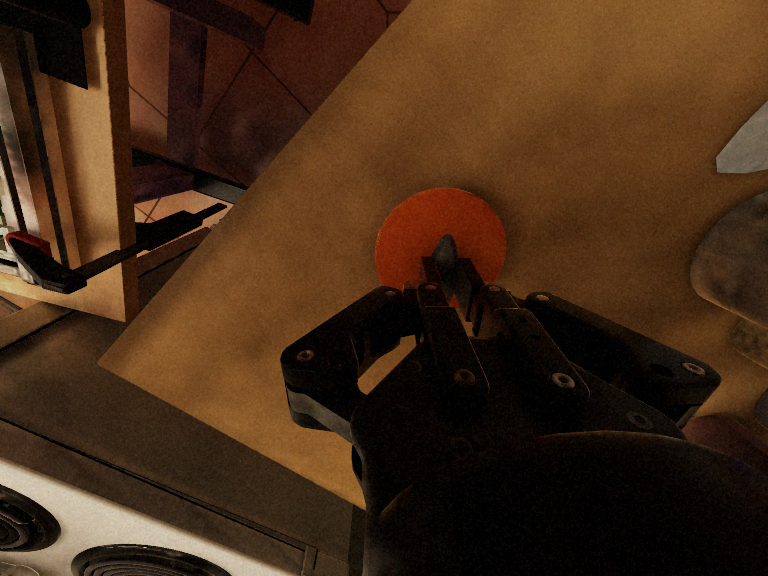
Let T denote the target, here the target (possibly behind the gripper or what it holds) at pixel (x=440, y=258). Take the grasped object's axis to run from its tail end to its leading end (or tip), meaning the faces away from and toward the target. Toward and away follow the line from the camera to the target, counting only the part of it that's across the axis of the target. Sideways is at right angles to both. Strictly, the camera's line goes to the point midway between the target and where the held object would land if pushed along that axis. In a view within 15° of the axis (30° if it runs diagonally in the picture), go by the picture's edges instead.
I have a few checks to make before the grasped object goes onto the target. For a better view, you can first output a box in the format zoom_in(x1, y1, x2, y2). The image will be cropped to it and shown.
zoom_in(310, 140, 570, 400)
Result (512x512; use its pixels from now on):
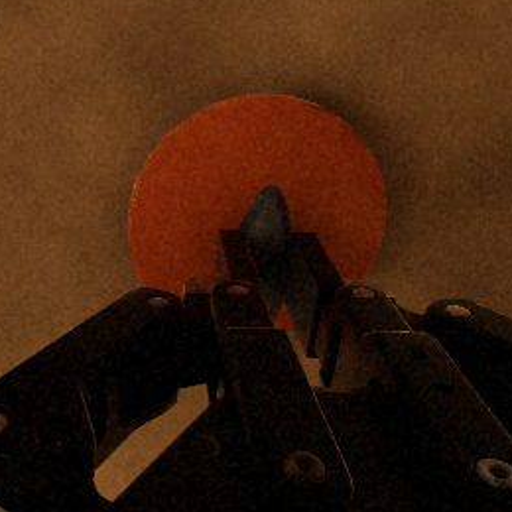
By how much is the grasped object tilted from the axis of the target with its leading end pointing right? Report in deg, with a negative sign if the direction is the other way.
0
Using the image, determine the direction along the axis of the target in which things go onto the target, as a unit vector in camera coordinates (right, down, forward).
[0.01, -0.45, 0.89]
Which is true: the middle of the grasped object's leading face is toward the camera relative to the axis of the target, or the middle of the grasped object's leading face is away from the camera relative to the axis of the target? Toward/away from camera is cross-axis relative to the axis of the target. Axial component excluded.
away
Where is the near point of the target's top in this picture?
(202, 113)
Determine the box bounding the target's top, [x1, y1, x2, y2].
[127, 97, 387, 342]
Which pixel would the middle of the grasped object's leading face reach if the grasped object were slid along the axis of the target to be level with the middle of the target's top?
(259, 263)
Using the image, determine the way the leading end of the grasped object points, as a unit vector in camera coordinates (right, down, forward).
[0.02, -0.43, 0.90]
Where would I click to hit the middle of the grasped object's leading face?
(260, 264)
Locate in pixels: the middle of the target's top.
(256, 232)
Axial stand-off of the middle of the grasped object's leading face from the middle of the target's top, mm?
0.9 mm
